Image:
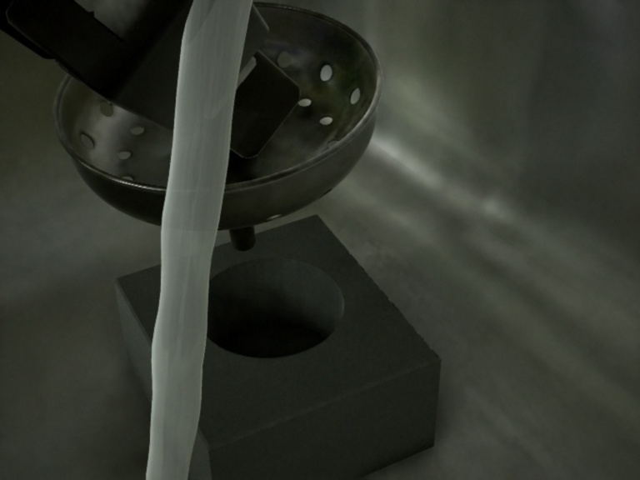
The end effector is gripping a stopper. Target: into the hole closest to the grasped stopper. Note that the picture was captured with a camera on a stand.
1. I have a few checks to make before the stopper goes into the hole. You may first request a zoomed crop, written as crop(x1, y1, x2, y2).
crop(130, 60, 510, 440)
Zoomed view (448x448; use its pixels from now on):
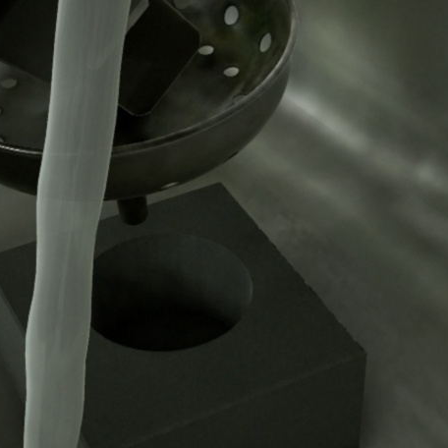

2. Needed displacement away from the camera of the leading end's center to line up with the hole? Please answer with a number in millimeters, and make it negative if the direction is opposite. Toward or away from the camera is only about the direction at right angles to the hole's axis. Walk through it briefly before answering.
Leading end at (134, 218), hole at (164, 289)
Gap along the axis ≈ 18.2 mm
Pushed straight in, it lands at (139, 277)
Its miss has a component of 13.4 px away from the camera
Scale that way ≈ 2.8 px/mm
Offset = 13.4 / 2.8 = 4.8 mm
Final answer: -4.8

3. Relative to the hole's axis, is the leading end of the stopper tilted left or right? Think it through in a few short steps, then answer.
Leading end at (134, 218)
30 mm back along its center line: (117, 115)
If it were straight, that would be at (126, 109)
The difference has a component of 9.4 px left
At about 4.67 px/mm, that's 9.4 / 4.67 = 2.0 mm
Its upper end leans asin(2.0 / 30) = 4° that way, so its leading end points right
Final answer: Right

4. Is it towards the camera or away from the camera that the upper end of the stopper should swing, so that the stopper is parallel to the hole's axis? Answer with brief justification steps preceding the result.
If it were straight, the stopper would be seen about 51° from end-on
It's seen about 48° from end-on
Its upper end leans 51 - 48 = 3° towards the camera, so its leading end points away from the camera
Final answer: Away

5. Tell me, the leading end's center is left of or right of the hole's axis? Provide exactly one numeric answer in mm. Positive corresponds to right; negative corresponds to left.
-5.9

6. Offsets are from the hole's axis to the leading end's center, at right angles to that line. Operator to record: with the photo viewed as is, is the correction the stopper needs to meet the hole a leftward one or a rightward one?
Rightward

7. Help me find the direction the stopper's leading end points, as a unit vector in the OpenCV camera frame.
[0.07, 0.74, 0.67]

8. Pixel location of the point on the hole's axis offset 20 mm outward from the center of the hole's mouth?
(161, 223)

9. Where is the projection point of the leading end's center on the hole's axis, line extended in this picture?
(161, 229)

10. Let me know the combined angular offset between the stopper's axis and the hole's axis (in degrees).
5 deg
